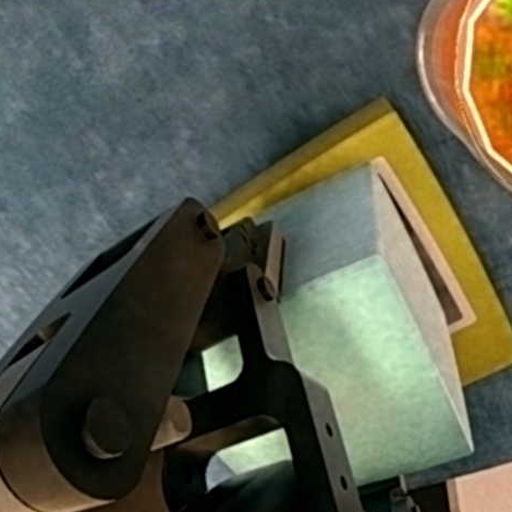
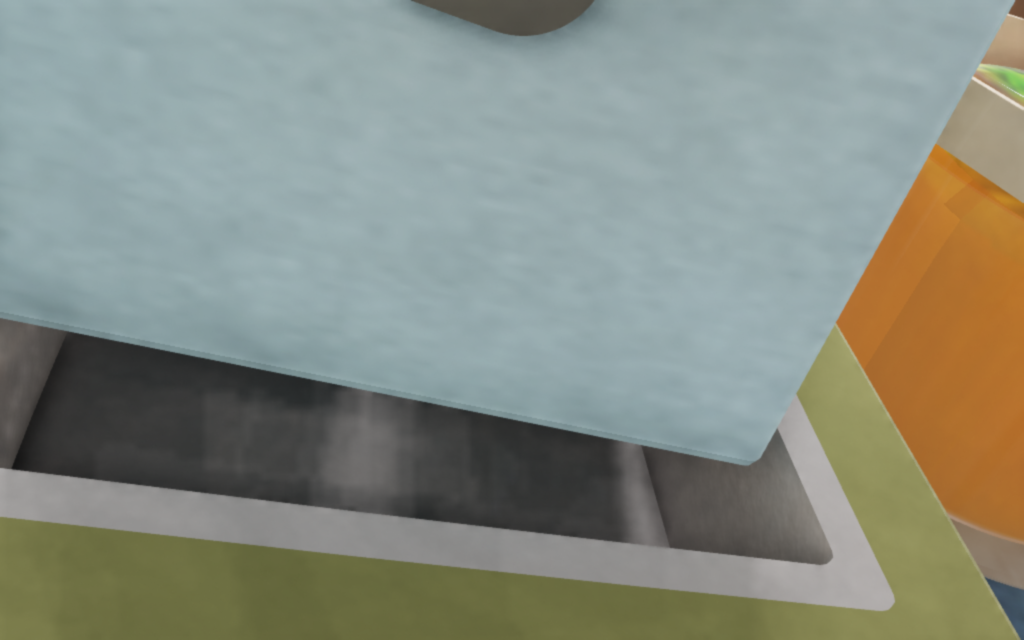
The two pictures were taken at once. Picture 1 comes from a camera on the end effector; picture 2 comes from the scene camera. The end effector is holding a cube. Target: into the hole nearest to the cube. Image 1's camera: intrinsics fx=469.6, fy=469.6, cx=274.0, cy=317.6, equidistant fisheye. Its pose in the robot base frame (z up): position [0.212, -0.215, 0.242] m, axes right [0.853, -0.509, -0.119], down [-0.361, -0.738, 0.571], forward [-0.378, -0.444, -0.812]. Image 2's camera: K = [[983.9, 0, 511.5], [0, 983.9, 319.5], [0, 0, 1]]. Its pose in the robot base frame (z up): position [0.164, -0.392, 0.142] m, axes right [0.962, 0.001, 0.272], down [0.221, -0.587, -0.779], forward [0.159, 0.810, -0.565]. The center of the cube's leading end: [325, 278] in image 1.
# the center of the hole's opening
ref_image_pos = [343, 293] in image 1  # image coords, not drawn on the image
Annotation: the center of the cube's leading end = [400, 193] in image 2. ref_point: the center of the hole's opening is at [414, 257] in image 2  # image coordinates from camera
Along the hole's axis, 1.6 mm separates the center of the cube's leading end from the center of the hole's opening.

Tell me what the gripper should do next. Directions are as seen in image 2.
Twist the cube 5° anticlockwise, as seen from its rear end. Shift the cube 3.2 mm to the right and 9.9 mm toward the viewer. Then push it straight in.
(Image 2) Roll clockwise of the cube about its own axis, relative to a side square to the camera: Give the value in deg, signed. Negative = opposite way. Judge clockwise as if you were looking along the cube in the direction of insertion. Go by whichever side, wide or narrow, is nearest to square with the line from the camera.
-1
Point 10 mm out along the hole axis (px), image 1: [343, 307]
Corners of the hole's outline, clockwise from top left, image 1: [213, 269], [376, 169], [464, 318], [316, 387]
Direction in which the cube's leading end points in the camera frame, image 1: [0.13, -0.58, 0.81]
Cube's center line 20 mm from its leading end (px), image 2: [438, 26]
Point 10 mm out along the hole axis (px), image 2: [435, 177]
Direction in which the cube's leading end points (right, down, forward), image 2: [-0.26, 0.78, 0.57]
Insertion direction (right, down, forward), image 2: [-0.27, 0.78, 0.56]
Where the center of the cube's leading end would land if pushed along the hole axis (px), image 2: [397, 205]
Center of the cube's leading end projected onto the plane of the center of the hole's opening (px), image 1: [325, 276]
